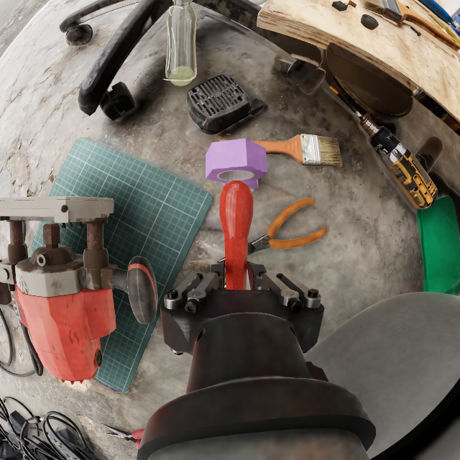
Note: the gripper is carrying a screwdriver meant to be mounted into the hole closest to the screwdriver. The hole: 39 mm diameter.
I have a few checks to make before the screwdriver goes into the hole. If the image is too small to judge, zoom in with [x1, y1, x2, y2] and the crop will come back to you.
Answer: [120, 140, 310, 330]
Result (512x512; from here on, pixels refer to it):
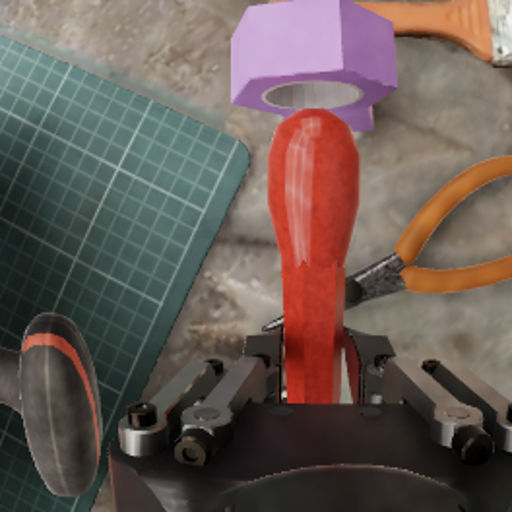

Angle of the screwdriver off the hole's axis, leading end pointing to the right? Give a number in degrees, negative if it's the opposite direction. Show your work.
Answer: Leading end at [313, 113]
50 mm back along its center line: [313, 246]
If it were straight, that would be at [317, 246]
The difference has a component of 4.0 px to the left
At about 2.73 px/mm, that's 4.0 / 2.73 = 1.5 mm
Its rear end leans asin(1.5 / 50) = 2° that way, so its leading end points to the right
Final answer: 2

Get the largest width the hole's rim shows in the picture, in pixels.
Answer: 94 px

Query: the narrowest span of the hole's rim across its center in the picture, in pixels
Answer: 26 px

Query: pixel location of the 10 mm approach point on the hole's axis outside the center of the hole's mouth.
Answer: [313, 119]

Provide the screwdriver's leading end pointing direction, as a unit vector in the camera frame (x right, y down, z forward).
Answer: [0.00, -1.00, 0.04]

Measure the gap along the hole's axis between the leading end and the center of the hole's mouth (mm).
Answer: 13.6 mm

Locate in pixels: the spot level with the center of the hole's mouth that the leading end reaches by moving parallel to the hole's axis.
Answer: [312, 78]

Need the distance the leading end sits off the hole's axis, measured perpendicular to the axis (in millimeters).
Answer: 23.7 mm
